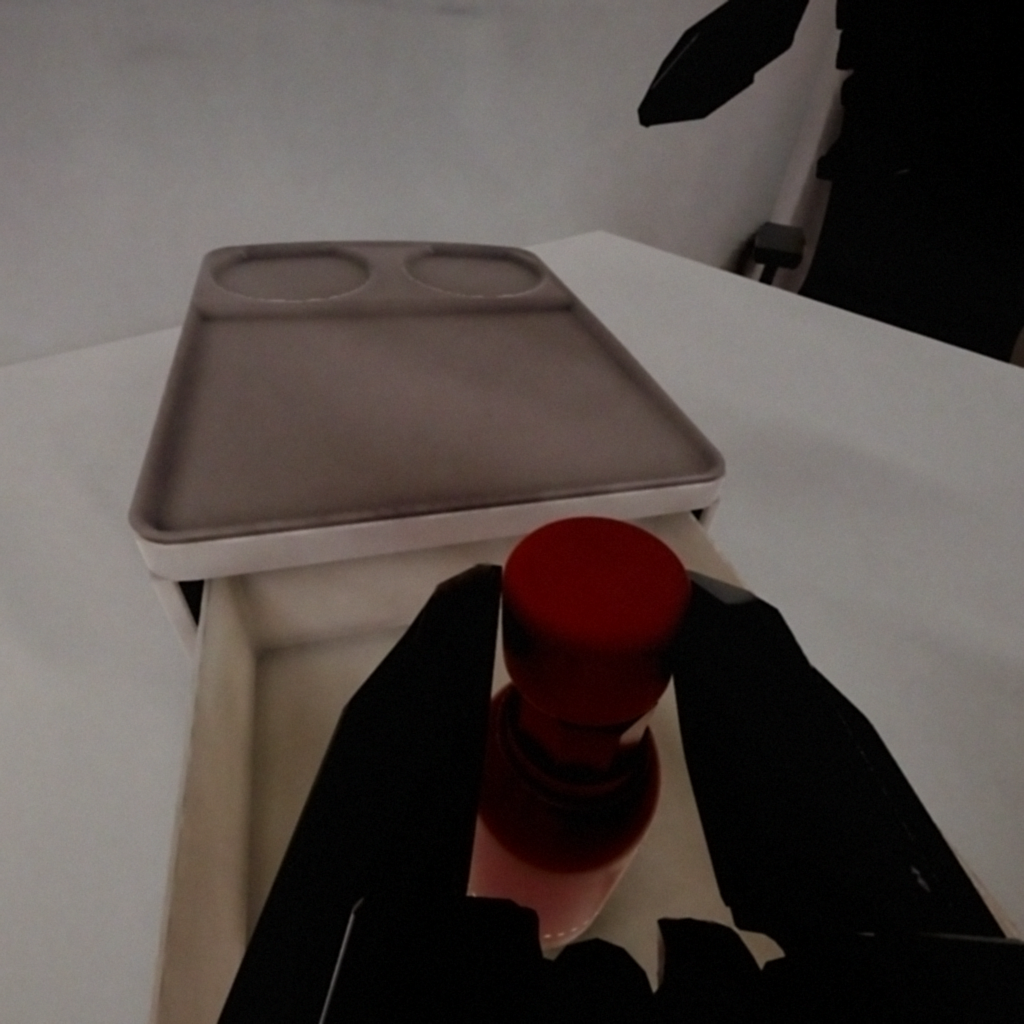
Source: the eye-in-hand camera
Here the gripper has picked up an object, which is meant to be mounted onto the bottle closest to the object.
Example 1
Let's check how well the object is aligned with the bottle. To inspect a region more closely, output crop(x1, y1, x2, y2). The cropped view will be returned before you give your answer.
crop(450, 500, 750, 800)
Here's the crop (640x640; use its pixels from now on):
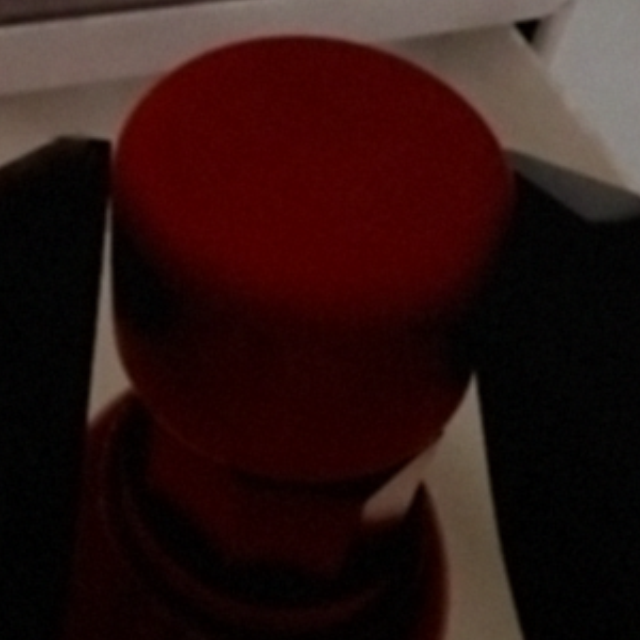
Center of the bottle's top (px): [302, 363]
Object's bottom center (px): [291, 318]
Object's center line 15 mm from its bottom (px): [307, 199]
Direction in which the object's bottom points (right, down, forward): [0.00, 0.77, 0.64]
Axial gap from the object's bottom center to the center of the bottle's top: 3.4 mm
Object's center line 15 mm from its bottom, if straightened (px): [325, 201]
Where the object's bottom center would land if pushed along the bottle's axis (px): [284, 341]
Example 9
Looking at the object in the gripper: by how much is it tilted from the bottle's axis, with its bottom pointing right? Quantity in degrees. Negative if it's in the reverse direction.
5
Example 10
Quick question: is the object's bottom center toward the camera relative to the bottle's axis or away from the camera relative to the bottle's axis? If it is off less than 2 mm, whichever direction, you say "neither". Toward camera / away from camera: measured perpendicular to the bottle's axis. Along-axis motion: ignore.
neither
